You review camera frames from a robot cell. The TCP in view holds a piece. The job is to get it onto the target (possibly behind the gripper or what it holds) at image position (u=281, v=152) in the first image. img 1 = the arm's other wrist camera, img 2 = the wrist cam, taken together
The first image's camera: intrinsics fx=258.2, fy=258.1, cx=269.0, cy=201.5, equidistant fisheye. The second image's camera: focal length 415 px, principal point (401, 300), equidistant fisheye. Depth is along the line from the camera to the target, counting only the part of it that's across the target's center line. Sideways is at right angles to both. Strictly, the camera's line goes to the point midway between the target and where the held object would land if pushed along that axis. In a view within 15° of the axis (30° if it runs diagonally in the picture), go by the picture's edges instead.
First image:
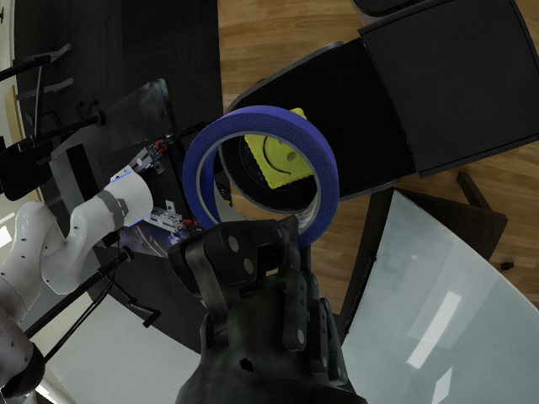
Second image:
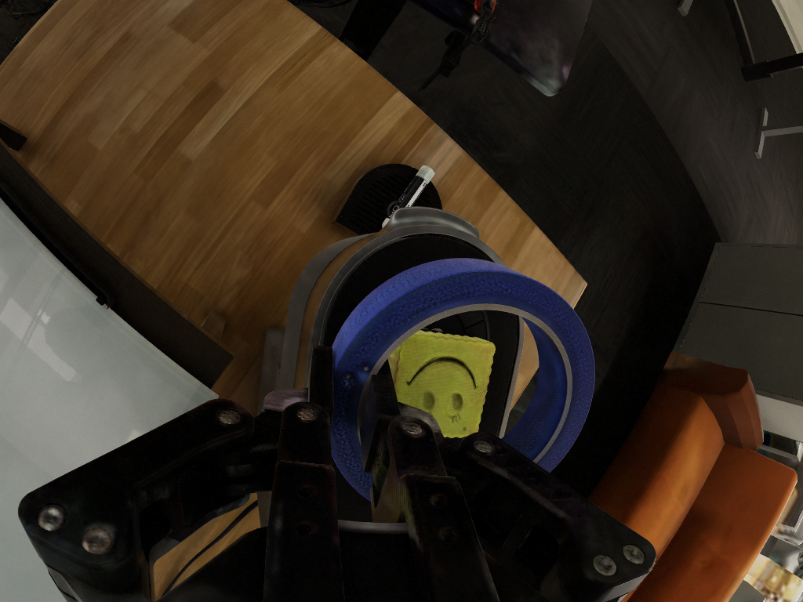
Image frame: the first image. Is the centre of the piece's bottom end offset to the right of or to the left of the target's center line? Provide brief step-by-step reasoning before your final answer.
Leading end at (263, 177), target at (281, 152)
Gap along the axis ≈ 24.5 mm
Pushed straight on, it lands at (277, 166)
Its miss has a component of 3.6 px left
Scale that way ≈ 1.2 px/mm
Offset = 3.6 / 1.2 = 3.0 mm
So: left
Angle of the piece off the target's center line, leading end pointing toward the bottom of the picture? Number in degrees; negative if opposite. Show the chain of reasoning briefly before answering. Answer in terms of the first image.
Leading end at (263, 177)
20 mm back along its center line: (257, 190)
If it were straight, that would be at (250, 188)
The difference has a component of 1.4 px toward the bottom of the picture
At about 1.41 px/mm, that's 1.4 / 1.41 = 1.0 mm
Its tail end leans asin(1.0 / 20) = 3° that way, so its leading end points toward the top of the picture
So: -3
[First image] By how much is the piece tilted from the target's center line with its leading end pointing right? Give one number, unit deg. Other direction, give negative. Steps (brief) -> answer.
Leading end at (263, 177)
20 mm back along its center line: (257, 190)
If it were straight, that would be at (250, 188)
The difference has a component of 6.8 px right
At about 1.39 px/mm, that's 6.8 / 1.39 = 4.9 mm
Its tail end leans asin(4.9 / 20) = 14° that way, so its leading end points left
So: -14
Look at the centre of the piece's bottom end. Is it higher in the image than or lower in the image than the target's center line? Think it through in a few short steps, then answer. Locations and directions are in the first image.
Leading end at (263, 177), target at (281, 152)
Gap along the axis ≈ 24.5 mm
Pushed straight on, it lands at (277, 166)
Its miss has a component of 15.5 px toward the bottom of the picture
Scale that way ≈ 1.22 px/mm
Offset = 15.5 / 1.22 = 12.7 mm
So: lower
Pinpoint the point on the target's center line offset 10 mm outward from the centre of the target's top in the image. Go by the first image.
(276, 155)
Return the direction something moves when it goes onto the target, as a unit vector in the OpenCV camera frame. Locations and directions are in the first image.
[0.43, -0.43, 0.80]
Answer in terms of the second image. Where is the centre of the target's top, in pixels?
(443, 389)
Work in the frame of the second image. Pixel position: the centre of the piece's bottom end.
(453, 385)
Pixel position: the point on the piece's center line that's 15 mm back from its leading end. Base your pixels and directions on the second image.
(464, 402)
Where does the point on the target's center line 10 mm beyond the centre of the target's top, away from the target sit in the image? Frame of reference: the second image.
(453, 396)
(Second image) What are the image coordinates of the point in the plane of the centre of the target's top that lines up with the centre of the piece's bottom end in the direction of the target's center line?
(428, 370)
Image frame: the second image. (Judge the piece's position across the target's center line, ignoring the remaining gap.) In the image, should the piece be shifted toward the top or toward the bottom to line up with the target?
Toward the bottom
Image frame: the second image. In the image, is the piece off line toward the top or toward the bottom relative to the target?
Toward the top
